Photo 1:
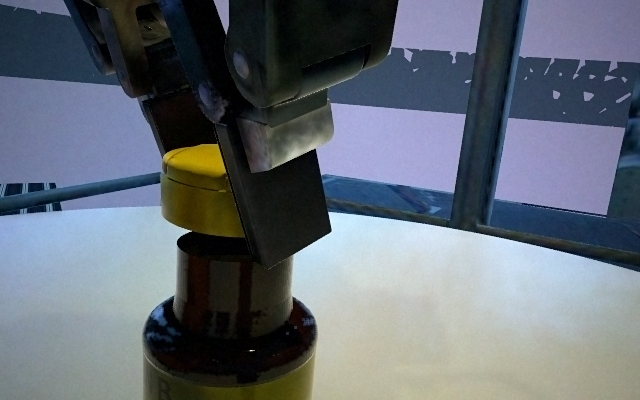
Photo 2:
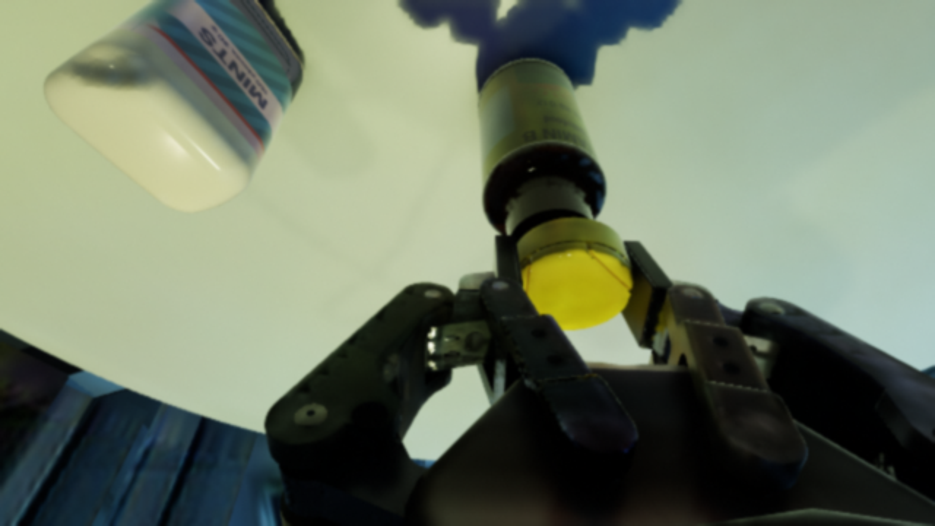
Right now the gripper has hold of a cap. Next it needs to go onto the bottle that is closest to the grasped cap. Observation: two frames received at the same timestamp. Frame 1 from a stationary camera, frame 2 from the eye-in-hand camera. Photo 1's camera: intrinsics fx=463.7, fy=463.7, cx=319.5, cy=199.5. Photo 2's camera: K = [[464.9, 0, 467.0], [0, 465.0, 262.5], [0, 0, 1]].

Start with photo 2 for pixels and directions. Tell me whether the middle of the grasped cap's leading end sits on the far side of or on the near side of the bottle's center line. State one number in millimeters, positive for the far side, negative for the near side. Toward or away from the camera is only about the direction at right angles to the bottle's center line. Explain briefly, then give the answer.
Photo 2: leading end at (567, 260), bottle at (552, 243)
Photo 1: leading end at (234, 213), bottle at (237, 242)
Let g be the gap along the axis, d the offset away from photo 2's camera, and s the offset to the right in photo 2
s ≈ 4.0 mm
In photo 2 it looks 6.8 mm out along the axis: 0.71 g + 0.71 d - 0.01 s = 6.8
In photo 1 it looks 8.2 mm out along the axis: 0.95 g + 0.23 d + 0.21 s = 8.2
Solving: g = 7.1 mm, d = 2.5 mm
Final answer: 2.5
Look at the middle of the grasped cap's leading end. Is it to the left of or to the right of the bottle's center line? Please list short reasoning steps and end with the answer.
Leading end at (567, 260), bottle at (552, 243)
Gap along the axis ≈ 7.2 mm
Pushed straight on, it lands at (564, 245)
Its miss has a component of 11.1 px right
Scale that way ≈ 2.8 px/mm
Offset = 11.1 / 2.8 = 4.0 mm
Final answer: Right
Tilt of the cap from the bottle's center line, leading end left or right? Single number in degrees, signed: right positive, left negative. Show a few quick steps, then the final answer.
Leading end at (567, 260)
10 mm back along its center line: (570, 281)
If it were straight, that would be at (572, 281)
The difference has a component of 1.7 px left
At about 3.01 px/mm, that's 1.7 / 3.01 = 0.6 mm
Its rear end leans asin(0.6 / 10) = 3° that way, so its leading end points right
Final answer: 3
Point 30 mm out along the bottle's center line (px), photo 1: (242, 134)
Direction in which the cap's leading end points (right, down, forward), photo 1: [-0.12, 0.96, 0.26]
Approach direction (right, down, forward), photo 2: [-0.01, -0.72, 0.69]
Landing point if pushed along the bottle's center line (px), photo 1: (233, 237)
